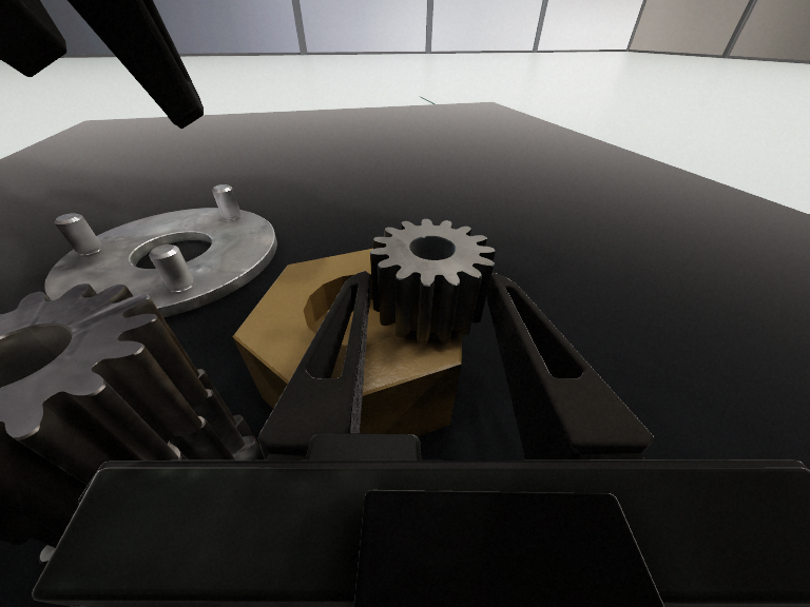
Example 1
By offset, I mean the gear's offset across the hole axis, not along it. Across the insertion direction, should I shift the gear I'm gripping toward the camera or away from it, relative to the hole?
I should shift it away from the camera.

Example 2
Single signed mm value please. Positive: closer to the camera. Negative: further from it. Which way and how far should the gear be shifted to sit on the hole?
-6.2

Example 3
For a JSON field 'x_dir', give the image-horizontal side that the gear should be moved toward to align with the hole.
left

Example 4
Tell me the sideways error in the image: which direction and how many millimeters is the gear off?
Right, 27.1 mm
